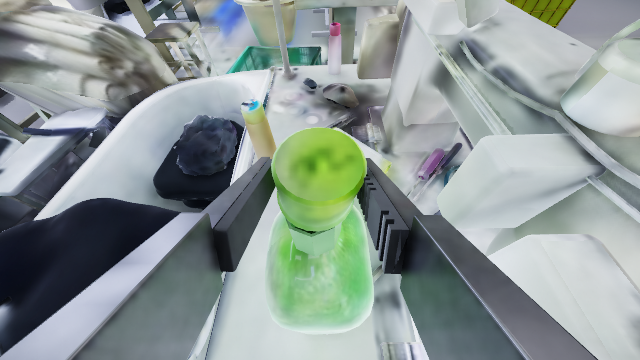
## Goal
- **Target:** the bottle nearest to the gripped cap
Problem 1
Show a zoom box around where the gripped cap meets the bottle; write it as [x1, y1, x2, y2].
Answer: [230, 110, 380, 260]
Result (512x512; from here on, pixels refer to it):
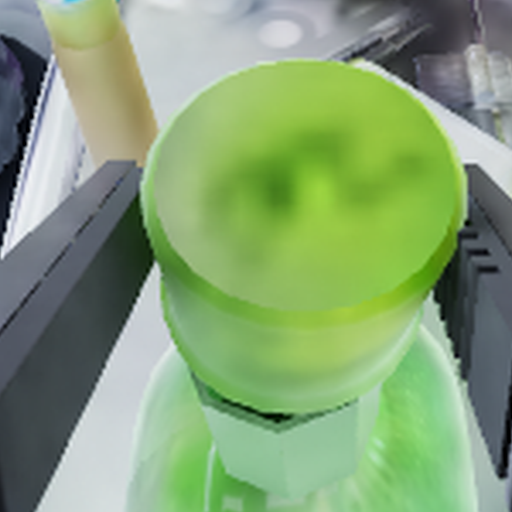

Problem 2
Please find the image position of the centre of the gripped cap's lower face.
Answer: [292, 287]

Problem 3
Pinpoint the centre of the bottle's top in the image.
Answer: [281, 333]

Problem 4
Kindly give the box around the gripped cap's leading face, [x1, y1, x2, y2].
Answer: [162, 177, 421, 417]

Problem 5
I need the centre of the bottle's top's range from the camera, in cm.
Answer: 11.2 cm

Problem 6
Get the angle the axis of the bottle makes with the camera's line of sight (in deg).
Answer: 29°

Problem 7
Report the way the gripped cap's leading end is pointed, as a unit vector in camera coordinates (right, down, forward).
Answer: [-0.01, 0.46, 0.89]

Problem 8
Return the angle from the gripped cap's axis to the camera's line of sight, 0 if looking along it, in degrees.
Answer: 24°

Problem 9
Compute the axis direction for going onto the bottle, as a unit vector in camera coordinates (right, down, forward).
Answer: [0.04, 0.59, 0.80]

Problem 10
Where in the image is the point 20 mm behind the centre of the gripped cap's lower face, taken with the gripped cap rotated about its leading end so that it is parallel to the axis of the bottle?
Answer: [284, 197]

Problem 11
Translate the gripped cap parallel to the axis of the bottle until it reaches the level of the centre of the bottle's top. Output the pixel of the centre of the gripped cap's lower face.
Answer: [295, 315]

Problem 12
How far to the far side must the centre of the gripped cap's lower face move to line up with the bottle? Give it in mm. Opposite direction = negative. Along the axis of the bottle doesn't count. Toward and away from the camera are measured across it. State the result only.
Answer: -2.8

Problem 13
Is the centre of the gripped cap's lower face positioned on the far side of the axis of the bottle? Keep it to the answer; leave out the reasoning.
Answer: yes

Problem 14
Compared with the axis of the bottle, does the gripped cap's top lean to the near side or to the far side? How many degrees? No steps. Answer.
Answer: near side, 9°

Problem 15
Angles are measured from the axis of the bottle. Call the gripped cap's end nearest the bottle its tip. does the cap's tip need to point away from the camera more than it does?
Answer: no

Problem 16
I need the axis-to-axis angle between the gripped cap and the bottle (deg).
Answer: 9°
